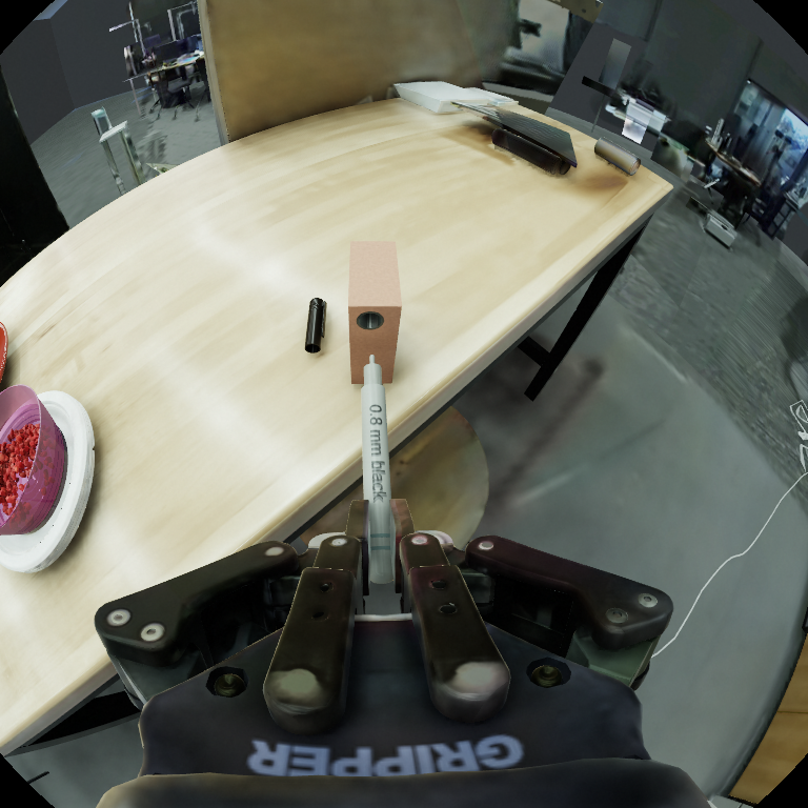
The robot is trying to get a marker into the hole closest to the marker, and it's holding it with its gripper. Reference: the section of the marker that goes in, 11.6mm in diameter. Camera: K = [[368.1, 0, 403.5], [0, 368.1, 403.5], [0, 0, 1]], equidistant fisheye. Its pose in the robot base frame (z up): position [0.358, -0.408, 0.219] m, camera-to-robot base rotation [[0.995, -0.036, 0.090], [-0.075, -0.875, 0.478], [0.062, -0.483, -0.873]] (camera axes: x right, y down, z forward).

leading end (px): (372, 355)
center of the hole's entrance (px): (370, 320)
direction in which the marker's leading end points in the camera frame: [-0.07, -0.88, 0.47]
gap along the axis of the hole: 25.1 mm
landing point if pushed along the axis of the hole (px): (371, 318)
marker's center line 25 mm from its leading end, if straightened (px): (373, 397)
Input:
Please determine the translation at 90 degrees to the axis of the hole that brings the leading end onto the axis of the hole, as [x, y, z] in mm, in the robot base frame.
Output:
[-0.5, 0.0, -2.0]
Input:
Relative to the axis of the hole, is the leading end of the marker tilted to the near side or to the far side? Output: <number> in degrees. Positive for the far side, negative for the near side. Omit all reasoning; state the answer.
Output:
-0.3
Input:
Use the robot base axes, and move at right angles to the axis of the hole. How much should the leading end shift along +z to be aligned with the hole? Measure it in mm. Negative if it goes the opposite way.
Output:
-2.0
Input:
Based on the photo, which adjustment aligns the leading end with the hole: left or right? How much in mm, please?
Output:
0.5 mm left
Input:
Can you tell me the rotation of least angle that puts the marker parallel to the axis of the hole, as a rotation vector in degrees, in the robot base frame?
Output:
[0, 0, 0]
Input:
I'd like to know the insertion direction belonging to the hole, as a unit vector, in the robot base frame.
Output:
[0.00, 1.00, 0.00]
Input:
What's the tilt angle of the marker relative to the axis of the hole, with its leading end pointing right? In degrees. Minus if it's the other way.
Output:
0.2
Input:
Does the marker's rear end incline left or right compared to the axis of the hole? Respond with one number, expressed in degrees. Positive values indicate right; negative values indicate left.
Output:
-0.2
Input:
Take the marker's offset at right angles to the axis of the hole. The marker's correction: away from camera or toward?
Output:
Away from the camera.
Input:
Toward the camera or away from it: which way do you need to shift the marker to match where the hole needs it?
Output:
Away
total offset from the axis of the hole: 2.1 mm
